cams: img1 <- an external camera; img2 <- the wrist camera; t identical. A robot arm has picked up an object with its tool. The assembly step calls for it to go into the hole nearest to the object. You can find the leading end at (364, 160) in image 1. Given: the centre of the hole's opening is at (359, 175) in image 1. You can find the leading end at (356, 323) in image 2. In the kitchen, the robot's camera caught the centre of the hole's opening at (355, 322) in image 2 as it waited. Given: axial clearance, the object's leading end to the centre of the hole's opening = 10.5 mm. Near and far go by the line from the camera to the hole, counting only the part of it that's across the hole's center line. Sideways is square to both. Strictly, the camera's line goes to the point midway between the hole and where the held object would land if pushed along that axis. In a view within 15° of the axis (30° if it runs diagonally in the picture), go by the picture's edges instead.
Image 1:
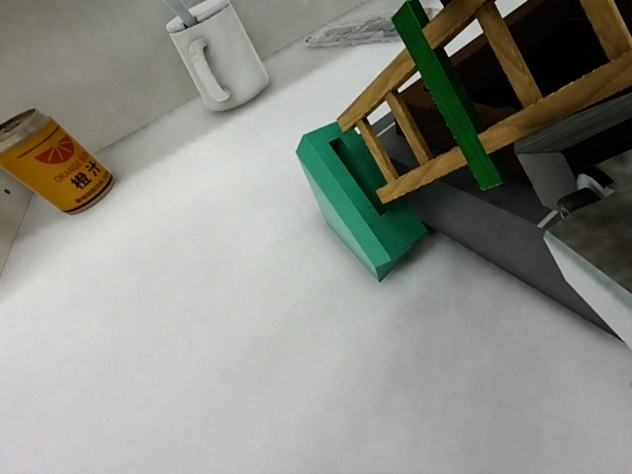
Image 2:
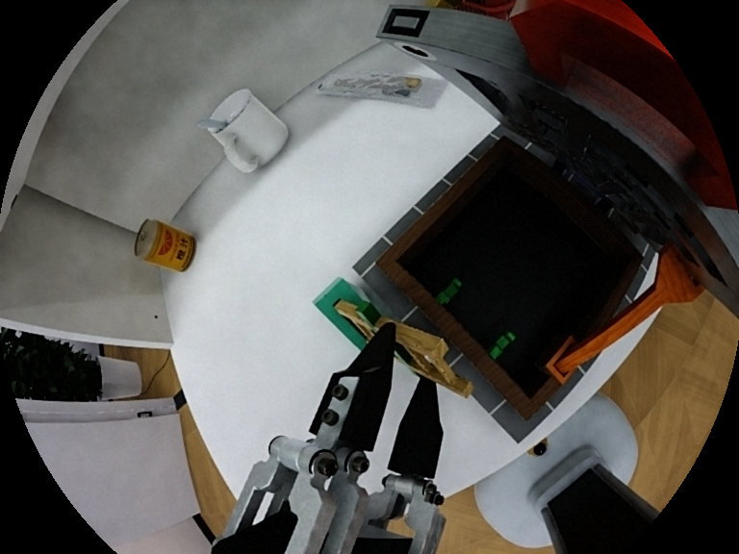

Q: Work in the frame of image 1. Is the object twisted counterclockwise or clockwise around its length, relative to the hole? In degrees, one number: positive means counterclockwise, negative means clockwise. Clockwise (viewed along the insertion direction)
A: 0

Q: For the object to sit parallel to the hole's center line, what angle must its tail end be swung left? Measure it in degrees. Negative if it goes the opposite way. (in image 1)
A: 10

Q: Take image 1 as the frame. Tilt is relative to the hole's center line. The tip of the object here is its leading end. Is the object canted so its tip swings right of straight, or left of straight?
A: Left
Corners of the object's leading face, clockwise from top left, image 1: (335, 119), (346, 116), (391, 198), (382, 204)
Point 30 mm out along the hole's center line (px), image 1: (393, 138)
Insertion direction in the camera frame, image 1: [-0.32, 0.31, 0.90]
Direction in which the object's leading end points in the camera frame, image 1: [-0.48, 0.23, 0.84]
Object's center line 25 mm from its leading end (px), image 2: (375, 333)
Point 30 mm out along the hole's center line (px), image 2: (370, 332)
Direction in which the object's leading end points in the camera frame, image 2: [-0.52, -0.09, 0.85]
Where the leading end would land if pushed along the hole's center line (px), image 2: (351, 320)
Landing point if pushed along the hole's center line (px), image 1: (354, 171)
